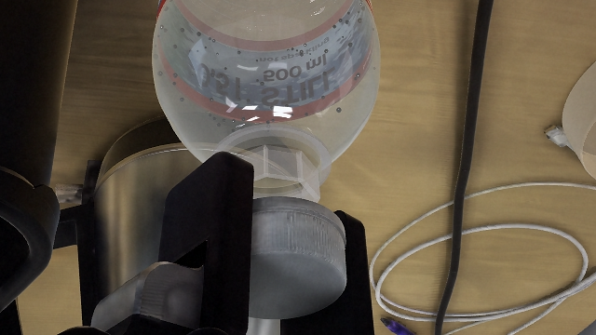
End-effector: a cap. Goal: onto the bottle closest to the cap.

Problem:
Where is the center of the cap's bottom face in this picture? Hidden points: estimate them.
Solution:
(275, 237)

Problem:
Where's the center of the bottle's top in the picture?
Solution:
(271, 202)

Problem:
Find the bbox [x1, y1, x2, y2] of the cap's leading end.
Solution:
[206, 195, 344, 272]

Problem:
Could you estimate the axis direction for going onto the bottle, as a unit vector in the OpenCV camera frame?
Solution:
[-0.05, -0.78, 0.62]

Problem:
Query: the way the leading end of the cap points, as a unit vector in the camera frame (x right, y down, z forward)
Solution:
[-0.05, -0.77, 0.63]

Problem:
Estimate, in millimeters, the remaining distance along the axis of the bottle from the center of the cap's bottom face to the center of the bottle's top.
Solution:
18.7 mm

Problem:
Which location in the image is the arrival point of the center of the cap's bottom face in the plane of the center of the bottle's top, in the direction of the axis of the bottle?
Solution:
(273, 166)

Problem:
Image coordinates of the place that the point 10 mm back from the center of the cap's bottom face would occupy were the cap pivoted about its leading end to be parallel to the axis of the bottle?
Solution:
(277, 280)

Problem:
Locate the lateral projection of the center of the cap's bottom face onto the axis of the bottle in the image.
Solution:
(274, 271)

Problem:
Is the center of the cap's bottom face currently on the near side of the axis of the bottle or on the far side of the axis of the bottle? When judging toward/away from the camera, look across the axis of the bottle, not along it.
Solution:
Near side

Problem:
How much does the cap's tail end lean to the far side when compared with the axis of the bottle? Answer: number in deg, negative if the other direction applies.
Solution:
-1

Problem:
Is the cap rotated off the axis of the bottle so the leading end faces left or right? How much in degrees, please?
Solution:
0°

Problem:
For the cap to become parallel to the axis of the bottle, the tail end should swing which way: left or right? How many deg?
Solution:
0°
